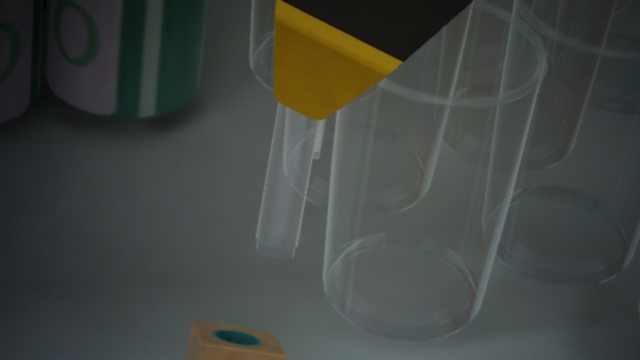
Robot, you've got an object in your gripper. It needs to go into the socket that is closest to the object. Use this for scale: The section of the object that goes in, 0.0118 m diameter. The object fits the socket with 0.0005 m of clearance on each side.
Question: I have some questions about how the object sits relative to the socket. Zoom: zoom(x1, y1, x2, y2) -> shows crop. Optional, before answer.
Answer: zoom(90, 10, 440, 360)
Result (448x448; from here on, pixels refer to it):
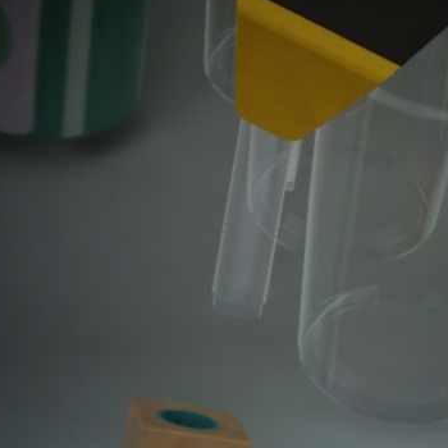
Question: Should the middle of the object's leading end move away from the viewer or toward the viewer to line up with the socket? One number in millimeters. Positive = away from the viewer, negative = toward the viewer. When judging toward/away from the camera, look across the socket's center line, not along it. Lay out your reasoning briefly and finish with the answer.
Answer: Leading end at (236,310), socket at (188,419)
Gap along the axis ≈ 26.6 mm
Pushed straight in, it lands at (212,427)
Its miss has a component of 2.9 px toward the viewer
Scale that way ≈ 1.2 px/mm
Offset = 2.9 / 1.2 = 2.4 mm
=> 2.4
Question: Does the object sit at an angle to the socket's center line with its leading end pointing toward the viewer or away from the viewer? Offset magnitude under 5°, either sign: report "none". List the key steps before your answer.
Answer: If it were straight, the object would be seen about 77° from end-on
It's seen about 74° from end-on
Its rear end leans 77 - 74 = 3° toward the viewer, so its leading end points away from the viewer
=> none
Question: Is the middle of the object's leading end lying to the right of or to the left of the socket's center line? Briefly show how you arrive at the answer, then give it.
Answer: Leading end at (236,310), socket at (188,419)
Gap along the axis ≈ 26.6 mm
Pushed straight in, it lands at (212,427)
Its miss has a component of 25.6 px to the right
Scale that way ≈ 4.57 px/mm
Offset = 25.6 / 4.57 = 5.6 mm
=> right
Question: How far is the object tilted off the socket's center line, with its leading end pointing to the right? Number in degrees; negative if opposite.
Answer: 2
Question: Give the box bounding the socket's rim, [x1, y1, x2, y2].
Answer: [160, 410, 216, 428]
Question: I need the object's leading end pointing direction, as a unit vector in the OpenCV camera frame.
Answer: [-0.17, 0.96, 0.24]
